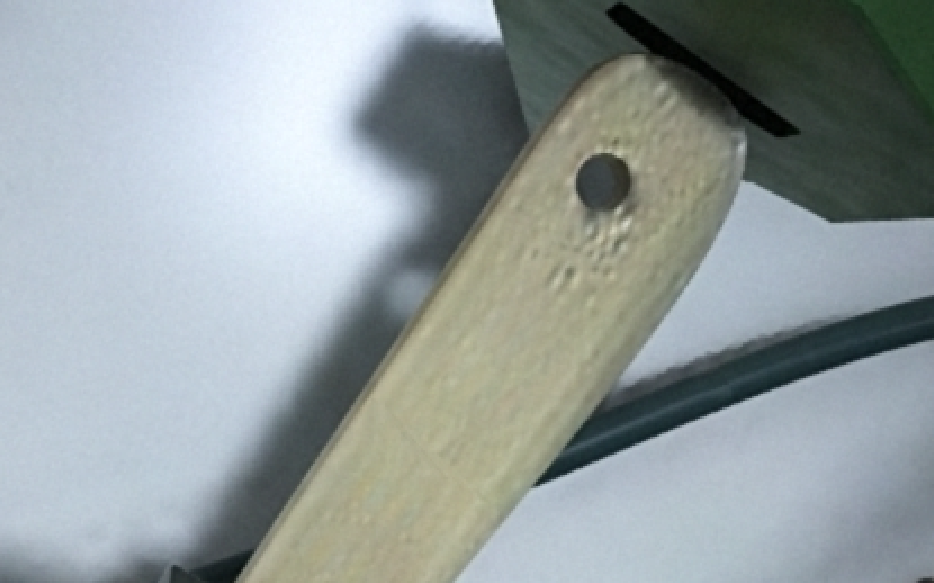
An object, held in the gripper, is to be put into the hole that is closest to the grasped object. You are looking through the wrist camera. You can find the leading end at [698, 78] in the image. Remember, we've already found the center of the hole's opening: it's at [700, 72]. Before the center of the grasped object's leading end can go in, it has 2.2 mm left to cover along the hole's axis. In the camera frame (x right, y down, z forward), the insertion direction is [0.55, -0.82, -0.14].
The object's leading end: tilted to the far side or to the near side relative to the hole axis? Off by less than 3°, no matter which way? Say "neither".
neither

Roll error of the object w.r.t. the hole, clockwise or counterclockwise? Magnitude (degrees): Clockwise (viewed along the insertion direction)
Clockwise, 5°

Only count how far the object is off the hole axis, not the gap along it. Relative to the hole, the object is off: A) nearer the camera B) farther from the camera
A

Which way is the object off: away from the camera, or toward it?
toward
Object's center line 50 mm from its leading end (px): [475, 400]
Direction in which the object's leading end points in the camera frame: [0.55, -0.82, -0.13]
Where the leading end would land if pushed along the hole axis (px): [708, 64]
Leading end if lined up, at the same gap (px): [690, 87]
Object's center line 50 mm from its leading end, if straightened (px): [473, 399]
